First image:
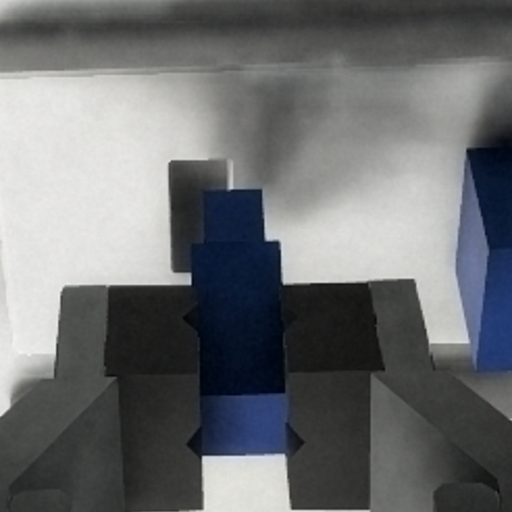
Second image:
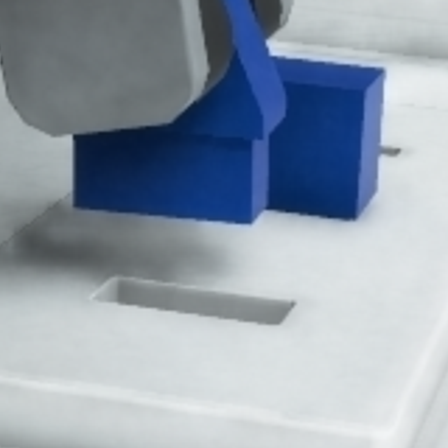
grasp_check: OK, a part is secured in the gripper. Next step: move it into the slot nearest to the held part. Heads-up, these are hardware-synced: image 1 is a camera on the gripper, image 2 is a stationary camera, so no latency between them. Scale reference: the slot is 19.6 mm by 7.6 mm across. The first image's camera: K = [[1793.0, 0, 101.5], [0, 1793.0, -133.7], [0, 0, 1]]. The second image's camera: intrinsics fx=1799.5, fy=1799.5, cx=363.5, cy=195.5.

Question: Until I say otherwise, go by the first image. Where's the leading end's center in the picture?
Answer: (234, 247)
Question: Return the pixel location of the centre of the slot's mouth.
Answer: (201, 217)
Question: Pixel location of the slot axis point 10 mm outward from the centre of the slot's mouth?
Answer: (204, 282)
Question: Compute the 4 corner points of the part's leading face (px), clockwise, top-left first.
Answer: (202, 190), (261, 188), (264, 301), (208, 302)
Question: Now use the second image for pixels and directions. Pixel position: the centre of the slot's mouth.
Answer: (193, 299)
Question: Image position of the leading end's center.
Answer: (171, 206)
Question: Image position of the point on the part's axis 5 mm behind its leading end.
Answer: (171, 159)
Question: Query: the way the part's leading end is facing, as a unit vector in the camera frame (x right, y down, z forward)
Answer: [-0.04, 0.95, 0.30]
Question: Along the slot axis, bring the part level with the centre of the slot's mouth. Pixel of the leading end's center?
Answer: (168, 283)
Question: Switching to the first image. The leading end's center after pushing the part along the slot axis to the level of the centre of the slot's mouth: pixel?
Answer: (230, 194)
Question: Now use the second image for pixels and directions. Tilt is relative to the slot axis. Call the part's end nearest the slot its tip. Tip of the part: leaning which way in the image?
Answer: Right
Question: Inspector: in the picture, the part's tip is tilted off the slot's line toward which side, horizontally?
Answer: Right
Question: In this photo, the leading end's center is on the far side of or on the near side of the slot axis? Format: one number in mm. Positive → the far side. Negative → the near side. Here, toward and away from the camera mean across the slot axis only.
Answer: 4.5
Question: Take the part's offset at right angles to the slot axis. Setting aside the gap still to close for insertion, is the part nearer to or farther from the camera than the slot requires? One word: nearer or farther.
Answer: farther
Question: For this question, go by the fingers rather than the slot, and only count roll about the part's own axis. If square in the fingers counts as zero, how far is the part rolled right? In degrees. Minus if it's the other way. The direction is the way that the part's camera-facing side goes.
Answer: 1
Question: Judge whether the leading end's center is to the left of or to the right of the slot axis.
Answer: Left
